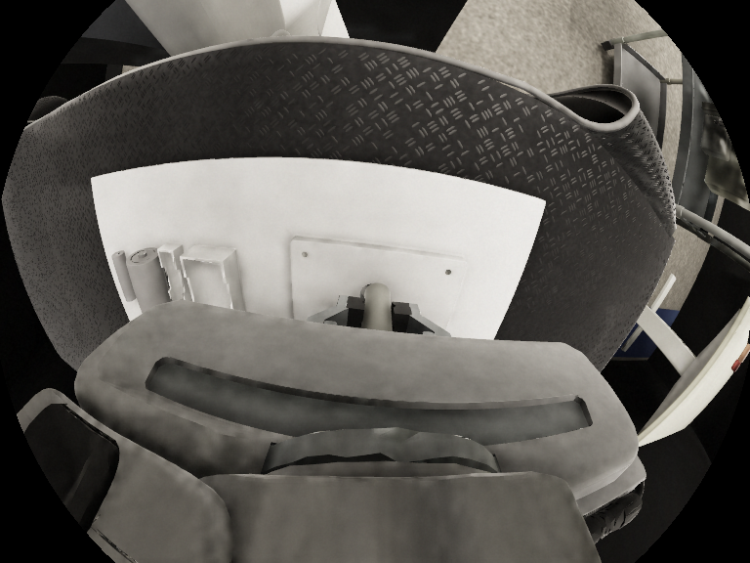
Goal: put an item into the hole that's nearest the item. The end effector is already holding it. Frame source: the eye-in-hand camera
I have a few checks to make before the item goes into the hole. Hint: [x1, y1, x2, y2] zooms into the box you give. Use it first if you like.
[320, 250, 420, 350]
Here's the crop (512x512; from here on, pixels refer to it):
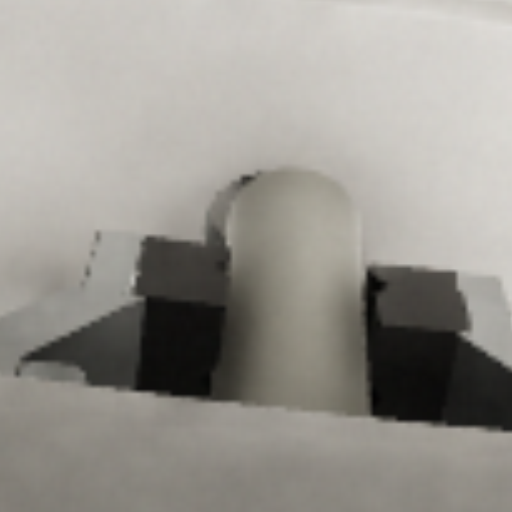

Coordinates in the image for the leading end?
(293, 222)

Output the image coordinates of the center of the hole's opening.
(272, 232)

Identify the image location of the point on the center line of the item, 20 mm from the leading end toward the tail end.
(291, 316)

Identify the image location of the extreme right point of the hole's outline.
(341, 236)

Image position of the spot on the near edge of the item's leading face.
(297, 165)

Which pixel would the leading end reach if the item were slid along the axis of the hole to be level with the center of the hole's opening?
(294, 211)

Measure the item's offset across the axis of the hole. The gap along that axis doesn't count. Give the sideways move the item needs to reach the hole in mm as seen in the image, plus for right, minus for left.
-2.6 mm

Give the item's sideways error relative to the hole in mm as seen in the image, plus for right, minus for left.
+2.6 mm

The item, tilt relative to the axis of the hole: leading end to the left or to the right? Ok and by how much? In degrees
1° left

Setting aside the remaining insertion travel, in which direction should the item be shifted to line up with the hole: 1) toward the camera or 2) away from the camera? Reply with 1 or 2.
2

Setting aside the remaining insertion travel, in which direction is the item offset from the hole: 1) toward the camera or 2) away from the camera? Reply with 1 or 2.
1

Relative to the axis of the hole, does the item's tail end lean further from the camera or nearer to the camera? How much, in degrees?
1° nearer

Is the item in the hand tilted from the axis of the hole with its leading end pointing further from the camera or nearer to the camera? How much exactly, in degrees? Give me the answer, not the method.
1° further
